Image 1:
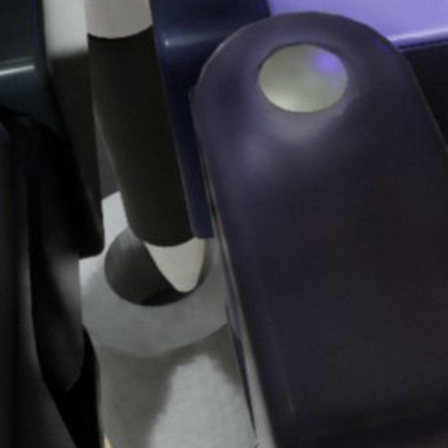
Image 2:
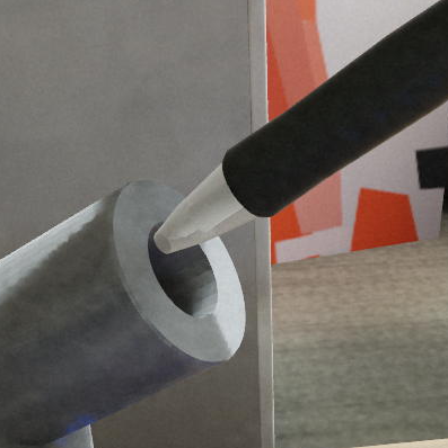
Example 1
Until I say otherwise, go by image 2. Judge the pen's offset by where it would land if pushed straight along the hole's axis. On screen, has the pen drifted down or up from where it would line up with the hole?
Up

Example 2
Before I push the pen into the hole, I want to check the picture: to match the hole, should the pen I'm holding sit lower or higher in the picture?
lower

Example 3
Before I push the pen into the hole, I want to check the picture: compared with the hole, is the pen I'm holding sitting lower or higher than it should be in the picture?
higher

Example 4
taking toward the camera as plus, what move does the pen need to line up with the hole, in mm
-5.0 mm

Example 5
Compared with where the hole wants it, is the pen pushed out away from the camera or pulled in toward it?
Pulled in

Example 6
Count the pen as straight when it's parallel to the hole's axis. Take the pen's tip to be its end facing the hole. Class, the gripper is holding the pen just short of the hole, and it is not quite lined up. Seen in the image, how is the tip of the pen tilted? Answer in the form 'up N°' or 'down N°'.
down 5°

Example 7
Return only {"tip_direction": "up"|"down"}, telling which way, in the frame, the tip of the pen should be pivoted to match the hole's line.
{"tip_direction": "up"}

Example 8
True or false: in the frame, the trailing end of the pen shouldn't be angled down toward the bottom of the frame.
False
